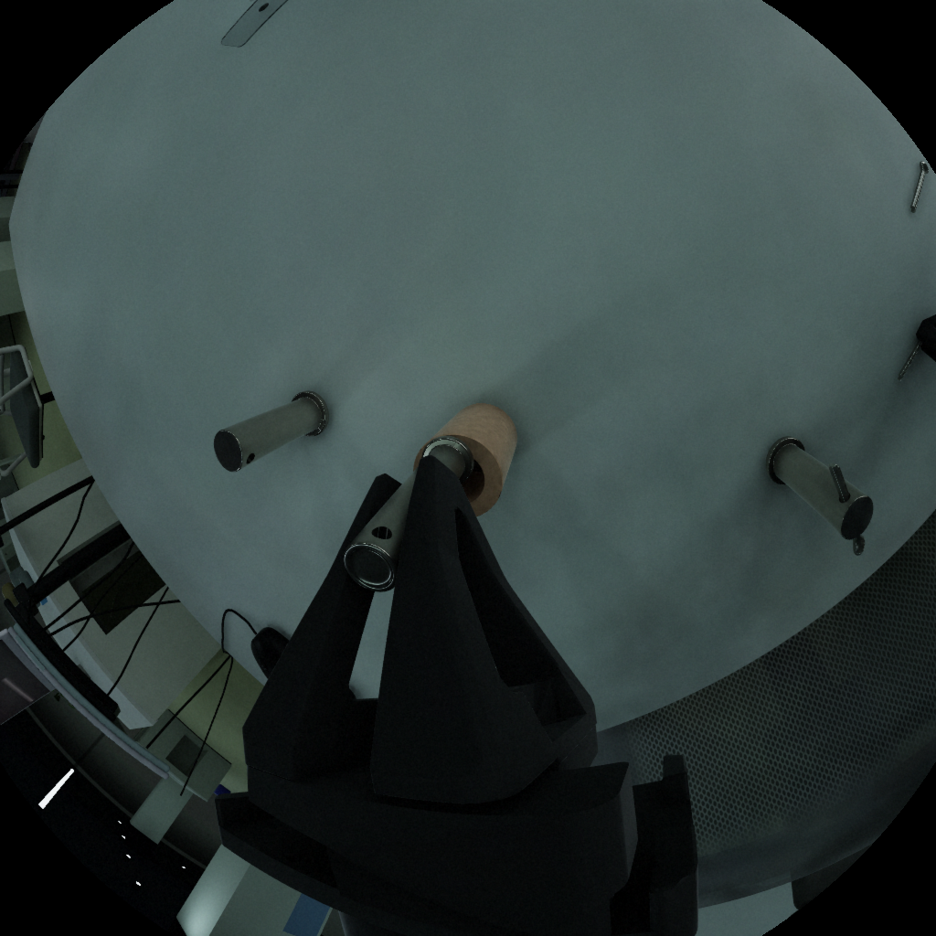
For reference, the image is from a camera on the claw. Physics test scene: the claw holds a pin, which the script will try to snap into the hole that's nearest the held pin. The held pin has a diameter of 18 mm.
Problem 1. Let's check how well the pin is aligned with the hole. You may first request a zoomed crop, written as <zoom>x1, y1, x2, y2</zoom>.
<zoom>340, 340, 540, 540</zoom>
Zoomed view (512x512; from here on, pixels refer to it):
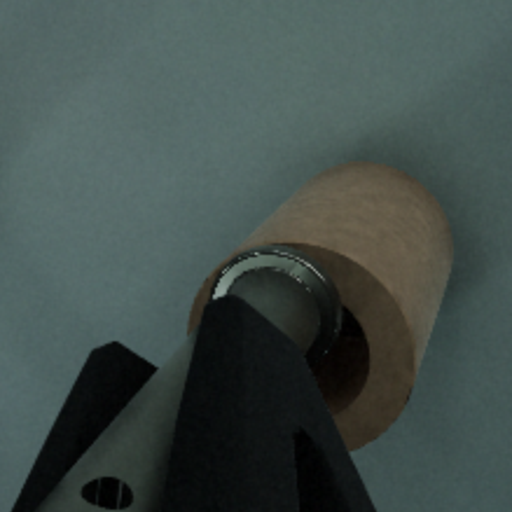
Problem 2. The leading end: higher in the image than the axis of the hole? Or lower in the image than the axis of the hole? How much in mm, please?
higher, 6.9 mm
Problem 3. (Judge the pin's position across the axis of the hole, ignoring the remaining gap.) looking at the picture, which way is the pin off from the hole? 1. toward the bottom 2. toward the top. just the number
2
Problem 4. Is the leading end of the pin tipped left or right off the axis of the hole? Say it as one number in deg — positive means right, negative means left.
0
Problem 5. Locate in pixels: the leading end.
[277, 307]
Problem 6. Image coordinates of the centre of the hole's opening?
[297, 355]
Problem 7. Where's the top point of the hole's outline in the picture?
[296, 285]
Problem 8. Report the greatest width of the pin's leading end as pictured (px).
134 px
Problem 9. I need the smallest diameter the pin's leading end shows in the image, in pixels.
119 px
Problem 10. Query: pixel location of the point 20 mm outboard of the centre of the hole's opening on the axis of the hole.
[256, 420]
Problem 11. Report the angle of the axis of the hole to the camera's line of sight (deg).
27°
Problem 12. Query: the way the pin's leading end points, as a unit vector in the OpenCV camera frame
[0.21, -0.37, 0.90]
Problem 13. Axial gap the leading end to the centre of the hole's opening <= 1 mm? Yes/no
yes
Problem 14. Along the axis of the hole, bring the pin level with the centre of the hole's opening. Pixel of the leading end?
[278, 306]
